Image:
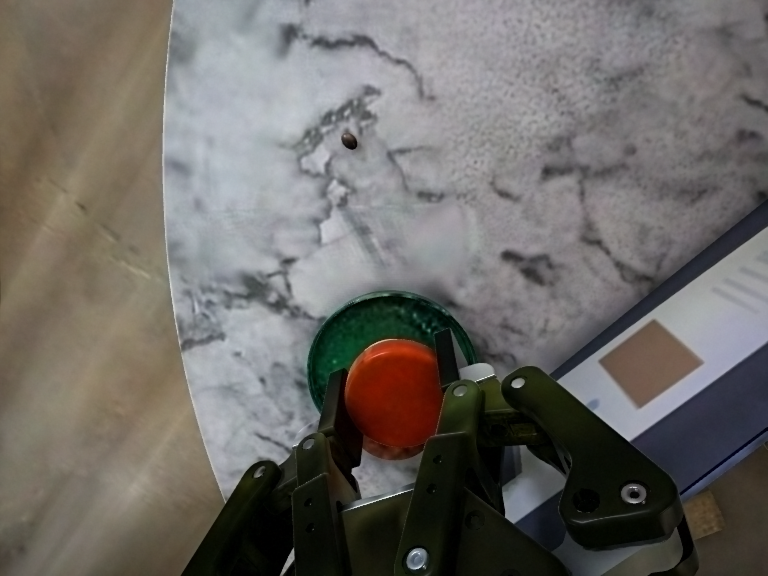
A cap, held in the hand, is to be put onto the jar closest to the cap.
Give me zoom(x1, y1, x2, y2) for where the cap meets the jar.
zoom(270, 210, 620, 560)
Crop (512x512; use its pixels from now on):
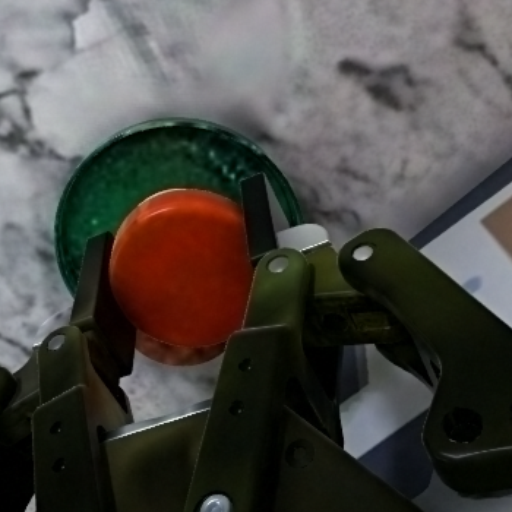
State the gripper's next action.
Tilt the cap's tail end 7° closer to the camera, pivoting on its leading end. Shift the cap 2 mm left and 21 mm farther from the camera. Then guide it straight on.
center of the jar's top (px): x=180, y=307
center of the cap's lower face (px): x=189, y=260
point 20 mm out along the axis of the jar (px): x=178, y=342
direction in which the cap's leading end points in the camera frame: [0.07, -0.33, 0.94]
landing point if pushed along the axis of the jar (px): x=190, y=241
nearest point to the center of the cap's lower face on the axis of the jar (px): x=179, y=329
